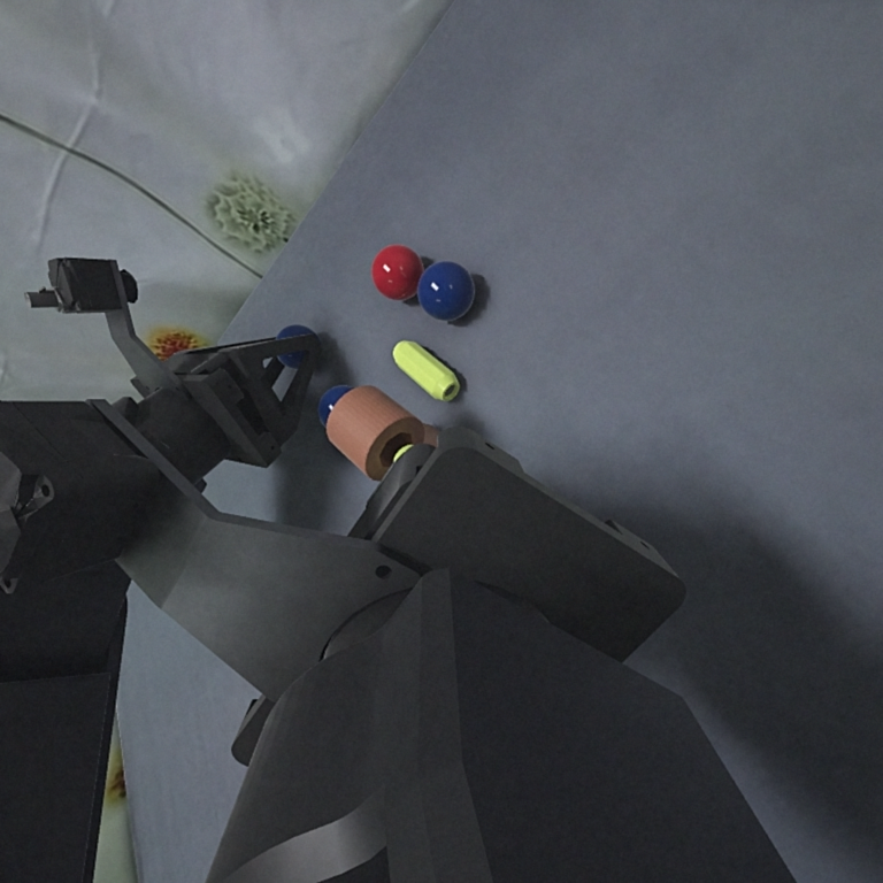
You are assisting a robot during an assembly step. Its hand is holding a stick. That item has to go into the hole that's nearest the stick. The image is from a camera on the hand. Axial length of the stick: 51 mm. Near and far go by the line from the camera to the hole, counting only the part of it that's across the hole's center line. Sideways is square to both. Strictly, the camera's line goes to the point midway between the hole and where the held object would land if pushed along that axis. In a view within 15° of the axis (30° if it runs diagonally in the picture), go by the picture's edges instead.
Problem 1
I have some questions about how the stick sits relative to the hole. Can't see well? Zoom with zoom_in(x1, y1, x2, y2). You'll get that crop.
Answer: zoom_in(350, 370, 470, 490)
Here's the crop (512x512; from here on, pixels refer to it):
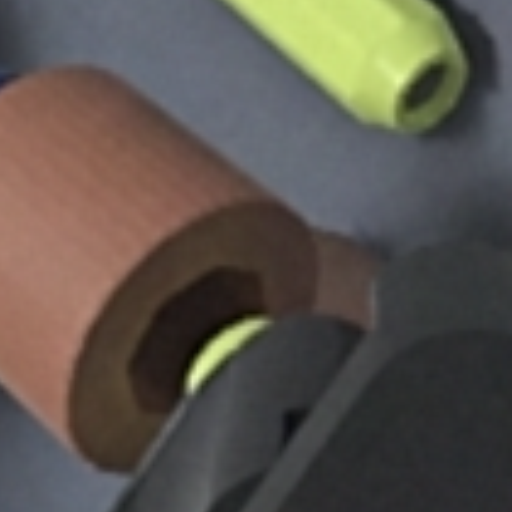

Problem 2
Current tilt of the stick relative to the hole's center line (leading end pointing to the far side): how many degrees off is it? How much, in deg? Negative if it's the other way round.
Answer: 1.5

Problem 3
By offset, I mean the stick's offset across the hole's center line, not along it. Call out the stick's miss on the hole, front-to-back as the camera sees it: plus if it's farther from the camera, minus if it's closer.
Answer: +1.5 mm

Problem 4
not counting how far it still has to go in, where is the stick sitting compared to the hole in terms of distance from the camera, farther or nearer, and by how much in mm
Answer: farther, 1.5 mm

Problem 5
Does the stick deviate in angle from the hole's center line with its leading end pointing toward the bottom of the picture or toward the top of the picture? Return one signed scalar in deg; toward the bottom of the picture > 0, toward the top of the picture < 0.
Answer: -6.5
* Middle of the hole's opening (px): (199, 342)
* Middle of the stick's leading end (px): (237, 365)
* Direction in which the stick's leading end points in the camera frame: [-0.59, -0.59, 0.54]
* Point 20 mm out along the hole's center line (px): (314, 440)
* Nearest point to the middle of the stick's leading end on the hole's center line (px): (227, 366)
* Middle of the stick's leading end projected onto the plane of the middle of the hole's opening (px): (209, 341)
